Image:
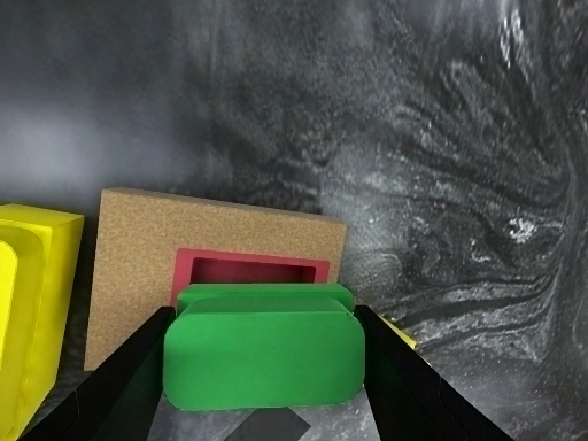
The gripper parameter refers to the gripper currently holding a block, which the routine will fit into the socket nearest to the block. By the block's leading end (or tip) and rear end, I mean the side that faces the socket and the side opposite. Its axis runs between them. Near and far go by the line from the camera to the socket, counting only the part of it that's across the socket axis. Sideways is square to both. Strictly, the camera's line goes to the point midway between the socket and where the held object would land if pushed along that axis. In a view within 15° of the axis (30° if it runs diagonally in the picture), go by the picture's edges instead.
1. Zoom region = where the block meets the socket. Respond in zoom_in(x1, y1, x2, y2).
zoom_in(160, 180, 420, 440)
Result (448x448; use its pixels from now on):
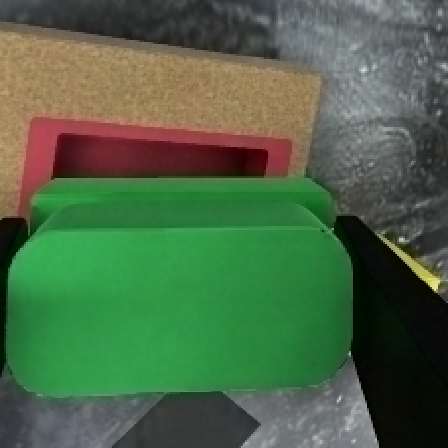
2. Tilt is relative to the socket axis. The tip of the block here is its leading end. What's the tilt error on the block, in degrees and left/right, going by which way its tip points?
7° right
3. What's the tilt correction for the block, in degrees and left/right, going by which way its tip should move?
7° left
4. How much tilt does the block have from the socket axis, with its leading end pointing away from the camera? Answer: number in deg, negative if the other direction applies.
+15
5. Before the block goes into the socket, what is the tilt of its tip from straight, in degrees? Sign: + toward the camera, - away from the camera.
-15°
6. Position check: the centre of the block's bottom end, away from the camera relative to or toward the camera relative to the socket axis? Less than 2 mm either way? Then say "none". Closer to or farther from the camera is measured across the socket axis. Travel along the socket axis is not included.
none
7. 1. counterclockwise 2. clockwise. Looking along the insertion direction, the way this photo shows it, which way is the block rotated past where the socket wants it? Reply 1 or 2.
1
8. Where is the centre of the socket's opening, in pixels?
[162, 194]
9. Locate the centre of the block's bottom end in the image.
[183, 243]
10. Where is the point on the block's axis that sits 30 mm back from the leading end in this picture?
[184, 291]
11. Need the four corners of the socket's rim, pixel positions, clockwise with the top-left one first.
[58, 132], [269, 149], [252, 247], [42, 245]
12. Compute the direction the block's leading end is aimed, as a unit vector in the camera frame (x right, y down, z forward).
[-0.10, 0.03, 0.99]
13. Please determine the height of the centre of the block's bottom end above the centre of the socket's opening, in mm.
32.1 mm
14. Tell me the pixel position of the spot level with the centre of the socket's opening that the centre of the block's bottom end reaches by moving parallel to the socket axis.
[160, 194]
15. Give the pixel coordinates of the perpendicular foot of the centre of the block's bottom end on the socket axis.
[187, 243]
